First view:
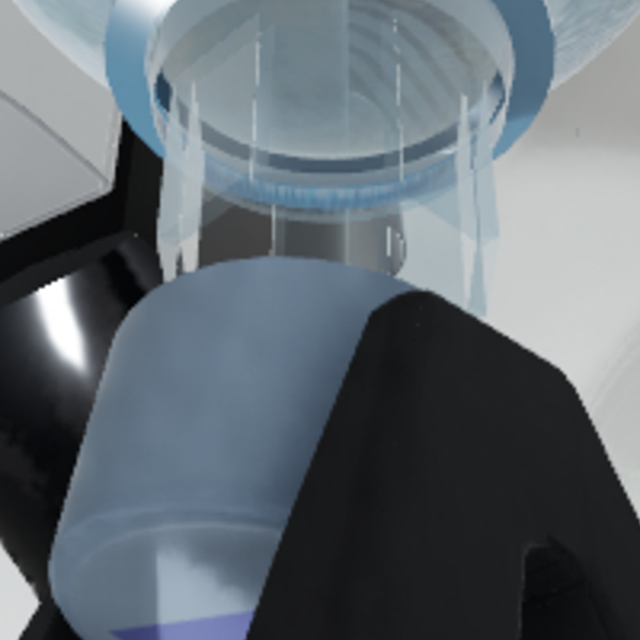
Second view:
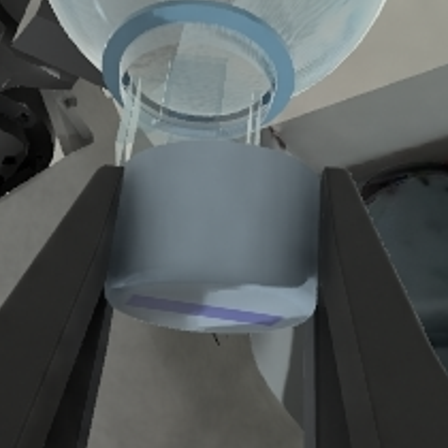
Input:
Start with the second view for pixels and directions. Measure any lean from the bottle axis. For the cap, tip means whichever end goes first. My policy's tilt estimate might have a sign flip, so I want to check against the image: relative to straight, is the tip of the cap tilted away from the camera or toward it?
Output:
The tip is tilted toward the camera.
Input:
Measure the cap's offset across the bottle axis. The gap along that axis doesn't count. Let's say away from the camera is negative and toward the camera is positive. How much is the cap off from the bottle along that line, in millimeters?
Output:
+4.5 mm
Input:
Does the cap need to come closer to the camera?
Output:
No.
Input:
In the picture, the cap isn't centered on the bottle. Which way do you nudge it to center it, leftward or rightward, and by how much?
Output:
Leftward, 5.5 mm
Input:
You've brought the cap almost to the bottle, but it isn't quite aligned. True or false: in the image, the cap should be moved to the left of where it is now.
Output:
True
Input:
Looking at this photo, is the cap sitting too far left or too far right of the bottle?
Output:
It's sitting too far right.
